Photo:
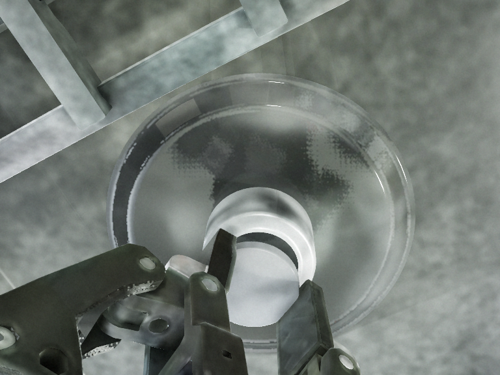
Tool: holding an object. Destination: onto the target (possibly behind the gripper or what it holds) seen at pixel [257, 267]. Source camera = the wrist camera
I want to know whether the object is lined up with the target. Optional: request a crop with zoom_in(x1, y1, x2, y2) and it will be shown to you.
zoom_in(190, 170, 360, 340)
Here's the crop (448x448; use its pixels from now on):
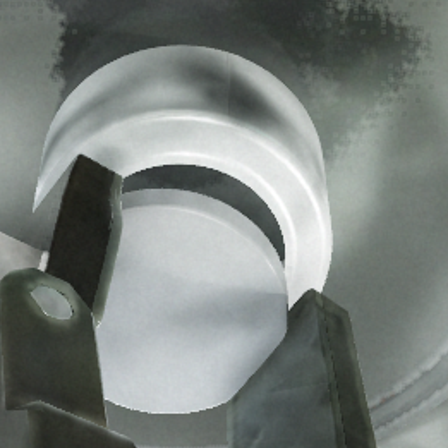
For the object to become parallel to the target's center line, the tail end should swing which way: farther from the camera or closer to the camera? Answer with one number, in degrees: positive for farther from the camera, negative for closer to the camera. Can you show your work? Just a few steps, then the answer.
If it were straight, the object would be seen about 33° from end-on
It's seen about 34° from end-on
Its tail end leans 34 - 33 = 1° farther from the camera, so its leading end points closer to the camera
So: -1
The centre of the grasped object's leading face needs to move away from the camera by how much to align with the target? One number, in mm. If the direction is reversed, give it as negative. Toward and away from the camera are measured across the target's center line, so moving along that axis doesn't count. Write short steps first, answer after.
Leading end at (165, 292), target at (178, 258)
Gap along the axis ≈ 5.3 mm
Pushed straight on, it lands at (166, 272)
Its miss has a component of 14.9 px farther from the camera
Scale that way ≈ 5.92 px/mm
Offset = 14.9 / 5.92 = 2.5 mm
So: -2.5
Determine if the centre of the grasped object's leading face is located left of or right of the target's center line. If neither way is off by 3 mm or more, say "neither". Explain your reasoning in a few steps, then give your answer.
Leading end at (165, 292), target at (178, 258)
Gap along the axis ≈ 5.3 mm
Pushed straight on, it lands at (166, 272)
Its miss has a component of 10.9 px left
Scale that way ≈ 6.85 px/mm
Offset = 10.9 / 6.85 = 1.6 mm
So: neither
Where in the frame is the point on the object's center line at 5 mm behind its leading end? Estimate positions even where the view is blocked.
(163, 312)
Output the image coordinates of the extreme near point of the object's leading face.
(171, 186)
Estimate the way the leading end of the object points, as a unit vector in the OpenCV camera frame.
[0.06, -0.40, 0.92]
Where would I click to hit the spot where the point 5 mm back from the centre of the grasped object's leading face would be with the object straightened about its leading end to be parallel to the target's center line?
(164, 311)
